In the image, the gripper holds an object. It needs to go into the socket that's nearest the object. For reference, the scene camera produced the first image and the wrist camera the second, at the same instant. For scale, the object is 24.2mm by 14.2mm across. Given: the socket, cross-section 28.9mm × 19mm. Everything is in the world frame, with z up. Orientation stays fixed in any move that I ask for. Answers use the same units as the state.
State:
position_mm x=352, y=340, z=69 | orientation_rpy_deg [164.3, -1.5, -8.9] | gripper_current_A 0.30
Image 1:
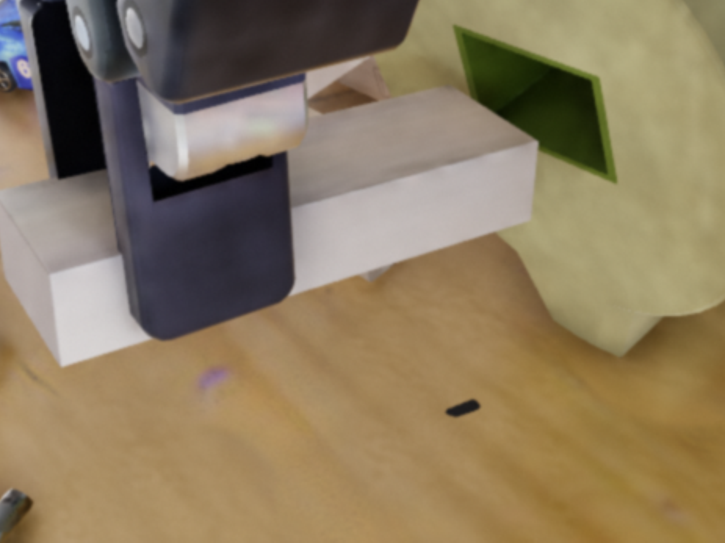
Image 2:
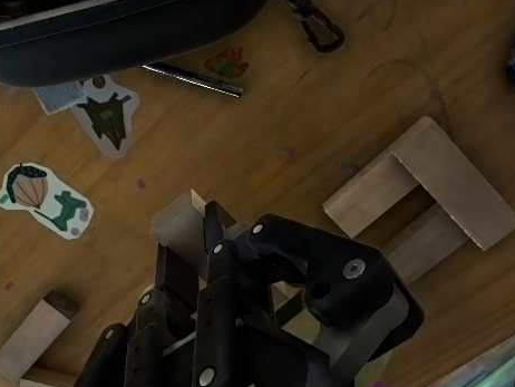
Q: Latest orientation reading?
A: [164.3, -1.5, -8.9]
